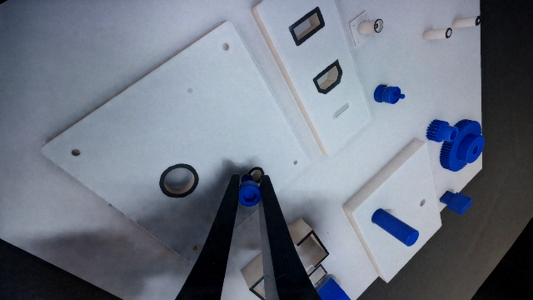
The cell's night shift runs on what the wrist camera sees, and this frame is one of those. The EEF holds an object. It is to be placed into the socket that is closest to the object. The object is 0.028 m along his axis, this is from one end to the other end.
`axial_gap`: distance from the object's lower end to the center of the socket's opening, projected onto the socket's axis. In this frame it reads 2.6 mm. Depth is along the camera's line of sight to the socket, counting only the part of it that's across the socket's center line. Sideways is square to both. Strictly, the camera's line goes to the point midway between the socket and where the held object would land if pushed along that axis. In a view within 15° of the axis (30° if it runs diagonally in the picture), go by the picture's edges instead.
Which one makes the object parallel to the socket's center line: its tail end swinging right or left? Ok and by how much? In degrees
9 deg right

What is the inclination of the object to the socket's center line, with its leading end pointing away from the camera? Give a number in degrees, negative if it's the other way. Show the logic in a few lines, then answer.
Leading end at (247, 179)
20 mm back along its center line: (248, 190)
If it were straight, that would be at (259, 194)
The difference has a component of 9.1 px towards the camera
At about 1.37 px/mm, that's 9.1 / 1.37 = 6.6 mm
Its tail end leans asin(6.6 / 20) = 19° that way, so its leading end points away from the camera
=> 19

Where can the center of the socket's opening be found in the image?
(256, 175)

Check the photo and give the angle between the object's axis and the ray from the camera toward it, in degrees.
18

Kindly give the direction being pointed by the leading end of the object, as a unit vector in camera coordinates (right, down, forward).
[-0.11, -0.18, 0.98]

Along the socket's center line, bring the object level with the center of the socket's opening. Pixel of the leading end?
(245, 178)
